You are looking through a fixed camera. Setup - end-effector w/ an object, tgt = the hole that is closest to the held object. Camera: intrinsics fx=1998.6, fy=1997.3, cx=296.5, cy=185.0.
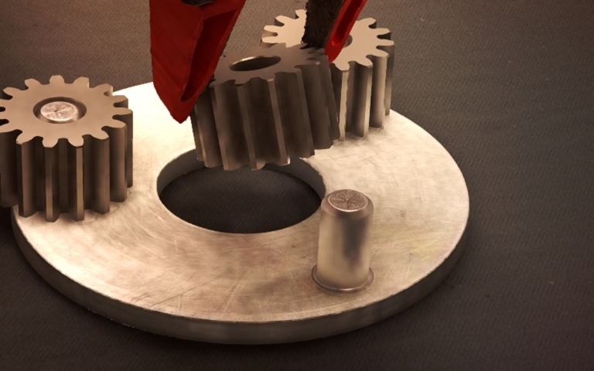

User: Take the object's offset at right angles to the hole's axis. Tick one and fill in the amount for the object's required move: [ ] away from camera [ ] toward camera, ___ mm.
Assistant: Away from camera, 5.5 mm

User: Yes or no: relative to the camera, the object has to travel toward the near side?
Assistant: No

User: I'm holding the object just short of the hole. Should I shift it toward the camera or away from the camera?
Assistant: I should shift it away from the camera.

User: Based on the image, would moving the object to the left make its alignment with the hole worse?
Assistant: No

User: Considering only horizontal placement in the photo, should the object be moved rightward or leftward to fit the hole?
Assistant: It should be moved leftward.

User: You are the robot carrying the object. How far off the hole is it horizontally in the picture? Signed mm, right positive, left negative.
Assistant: +7.8 mm

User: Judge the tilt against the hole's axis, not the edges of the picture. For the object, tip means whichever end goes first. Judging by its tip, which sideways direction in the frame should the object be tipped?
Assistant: Left

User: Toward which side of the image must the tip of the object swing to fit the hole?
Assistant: Left

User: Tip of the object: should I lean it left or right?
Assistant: Left.

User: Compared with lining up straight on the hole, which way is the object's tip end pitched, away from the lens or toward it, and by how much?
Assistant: Toward the lens, 14°
